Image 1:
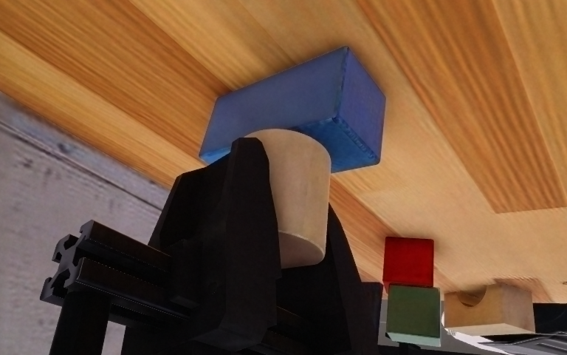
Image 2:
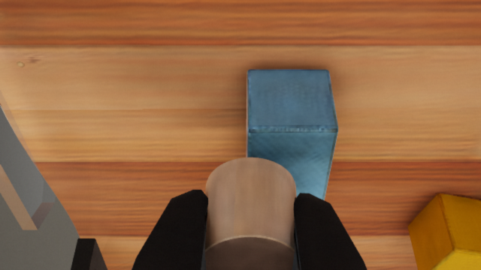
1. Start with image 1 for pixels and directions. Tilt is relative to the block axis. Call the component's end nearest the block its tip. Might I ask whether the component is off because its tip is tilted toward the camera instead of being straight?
No
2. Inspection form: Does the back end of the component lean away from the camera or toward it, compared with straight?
The back end leans 4.8° toward the camera.
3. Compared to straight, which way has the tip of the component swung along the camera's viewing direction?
Away from the camera
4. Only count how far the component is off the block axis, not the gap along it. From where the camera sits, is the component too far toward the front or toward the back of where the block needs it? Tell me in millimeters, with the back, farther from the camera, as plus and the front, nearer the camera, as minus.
-17.9 mm
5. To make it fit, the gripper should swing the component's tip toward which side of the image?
Right
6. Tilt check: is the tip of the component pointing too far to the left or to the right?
left
